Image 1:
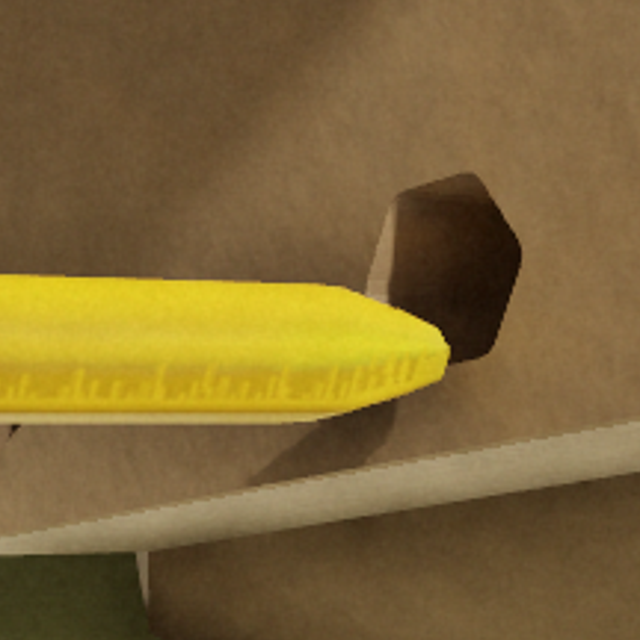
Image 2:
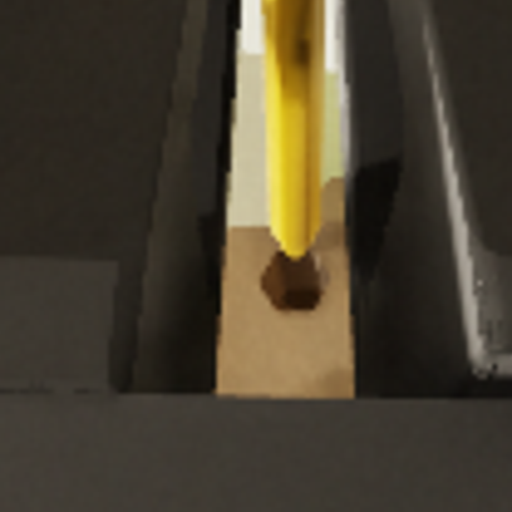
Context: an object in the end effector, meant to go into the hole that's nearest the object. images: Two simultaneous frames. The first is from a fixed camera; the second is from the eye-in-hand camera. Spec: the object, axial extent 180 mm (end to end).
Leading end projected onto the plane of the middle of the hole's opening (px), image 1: [444, 356]
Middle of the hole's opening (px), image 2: [294, 280]

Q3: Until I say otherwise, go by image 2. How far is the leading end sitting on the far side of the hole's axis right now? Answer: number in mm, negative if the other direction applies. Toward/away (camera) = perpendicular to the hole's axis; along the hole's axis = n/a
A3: 4.5
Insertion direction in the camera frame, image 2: [0.14, 0.66, 0.74]
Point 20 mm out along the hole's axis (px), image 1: [173, 257]
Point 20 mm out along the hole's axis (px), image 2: [279, 214]

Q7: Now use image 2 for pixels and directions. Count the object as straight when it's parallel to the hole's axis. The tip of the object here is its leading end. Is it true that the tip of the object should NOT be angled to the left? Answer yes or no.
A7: yes
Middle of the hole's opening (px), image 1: [441, 273]
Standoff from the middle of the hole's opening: 0.9 mm
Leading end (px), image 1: [433, 356]
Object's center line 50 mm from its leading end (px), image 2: [293, 61]
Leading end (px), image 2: [295, 249]

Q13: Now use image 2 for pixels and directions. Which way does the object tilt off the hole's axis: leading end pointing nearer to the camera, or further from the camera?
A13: Further

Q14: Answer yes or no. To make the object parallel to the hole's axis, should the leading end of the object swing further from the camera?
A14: No
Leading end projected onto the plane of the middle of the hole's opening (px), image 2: [296, 252]

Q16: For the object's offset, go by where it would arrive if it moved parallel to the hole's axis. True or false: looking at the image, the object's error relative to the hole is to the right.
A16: True

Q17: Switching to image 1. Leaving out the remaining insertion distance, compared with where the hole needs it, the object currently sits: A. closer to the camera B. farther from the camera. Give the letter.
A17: A

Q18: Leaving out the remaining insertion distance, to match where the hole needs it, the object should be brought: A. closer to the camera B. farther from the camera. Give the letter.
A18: B

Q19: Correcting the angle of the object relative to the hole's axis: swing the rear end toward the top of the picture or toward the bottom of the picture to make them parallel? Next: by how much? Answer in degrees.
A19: Up, 1°
